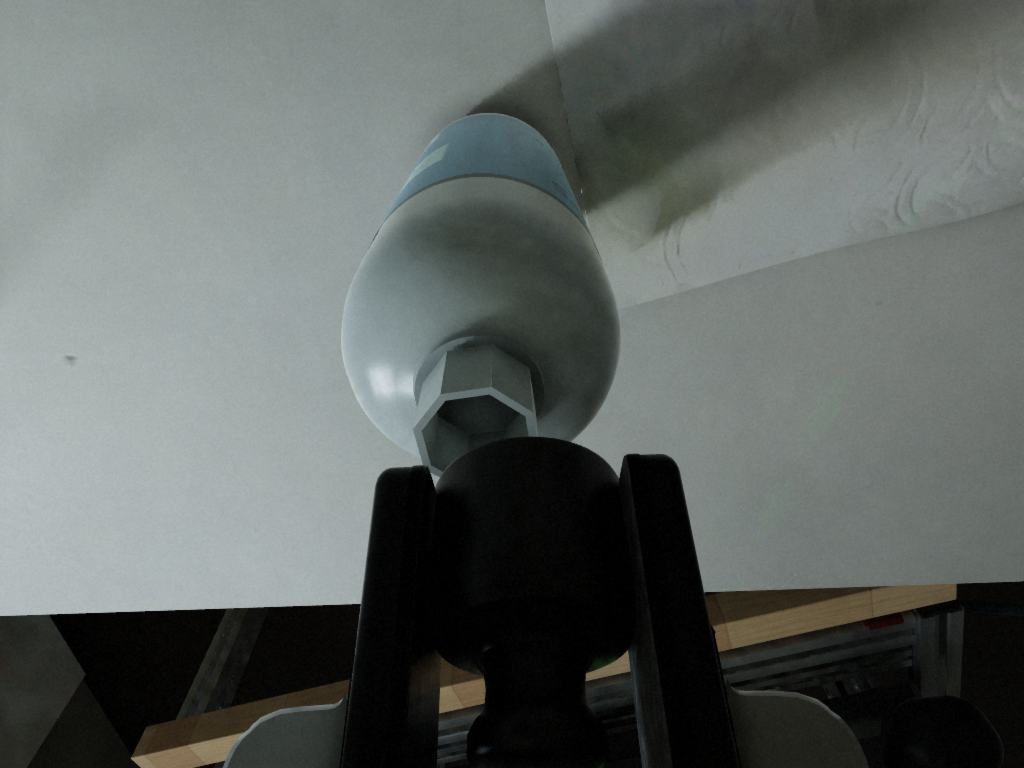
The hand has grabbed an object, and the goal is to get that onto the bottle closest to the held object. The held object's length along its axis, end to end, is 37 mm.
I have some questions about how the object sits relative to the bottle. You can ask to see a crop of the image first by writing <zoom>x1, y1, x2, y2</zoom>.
<zoom>240, 168, 840, 768</zoom>
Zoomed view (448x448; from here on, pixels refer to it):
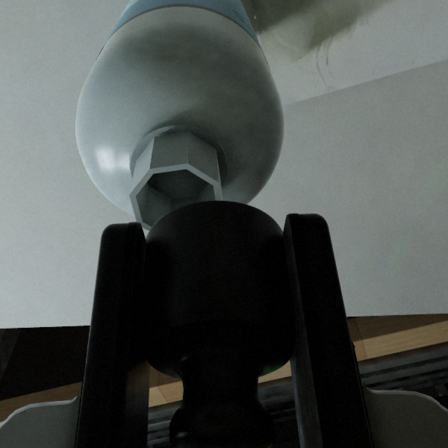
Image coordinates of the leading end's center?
(214, 243)
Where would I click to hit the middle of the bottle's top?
(177, 204)
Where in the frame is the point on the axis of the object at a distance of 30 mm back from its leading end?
(221, 404)
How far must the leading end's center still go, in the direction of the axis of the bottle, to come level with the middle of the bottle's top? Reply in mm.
18.0 mm
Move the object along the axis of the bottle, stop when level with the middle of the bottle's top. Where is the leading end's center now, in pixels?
(211, 192)
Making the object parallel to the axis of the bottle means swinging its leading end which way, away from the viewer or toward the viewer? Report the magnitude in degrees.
away, 15°
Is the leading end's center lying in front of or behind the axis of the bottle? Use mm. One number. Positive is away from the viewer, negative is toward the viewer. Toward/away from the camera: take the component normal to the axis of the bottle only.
-3.2
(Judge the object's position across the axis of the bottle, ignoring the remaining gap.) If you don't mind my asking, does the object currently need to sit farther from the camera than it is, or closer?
farther
